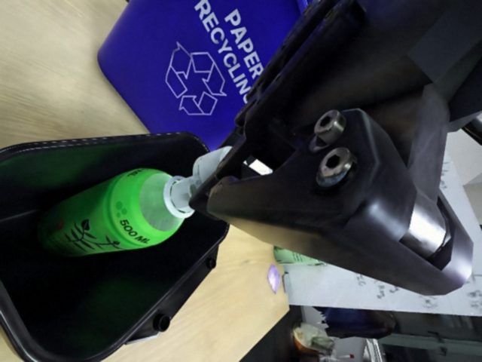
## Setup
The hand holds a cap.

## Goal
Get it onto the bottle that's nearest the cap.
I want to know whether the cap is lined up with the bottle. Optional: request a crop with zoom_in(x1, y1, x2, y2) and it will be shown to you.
zoom_in(140, 120, 250, 230)
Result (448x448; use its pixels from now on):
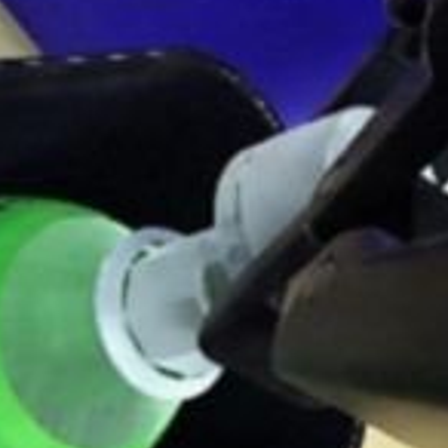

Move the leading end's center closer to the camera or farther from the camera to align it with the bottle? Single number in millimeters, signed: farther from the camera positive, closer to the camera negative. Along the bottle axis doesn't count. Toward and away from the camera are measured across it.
9.2

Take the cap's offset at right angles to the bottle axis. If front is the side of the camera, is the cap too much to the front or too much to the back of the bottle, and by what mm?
Too much to the front, 9.2 mm.

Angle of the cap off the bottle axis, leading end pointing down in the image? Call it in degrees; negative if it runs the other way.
1

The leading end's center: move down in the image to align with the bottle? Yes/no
yes

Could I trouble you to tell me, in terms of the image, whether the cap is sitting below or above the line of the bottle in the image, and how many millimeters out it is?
Above, 5.9 mm
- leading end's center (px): (284, 240)
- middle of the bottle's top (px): (246, 290)
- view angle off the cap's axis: 51 degrees
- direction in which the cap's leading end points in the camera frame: [-0.83, 0.24, 0.51]
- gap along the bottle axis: 18.1 mm
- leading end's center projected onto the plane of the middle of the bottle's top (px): (199, 267)
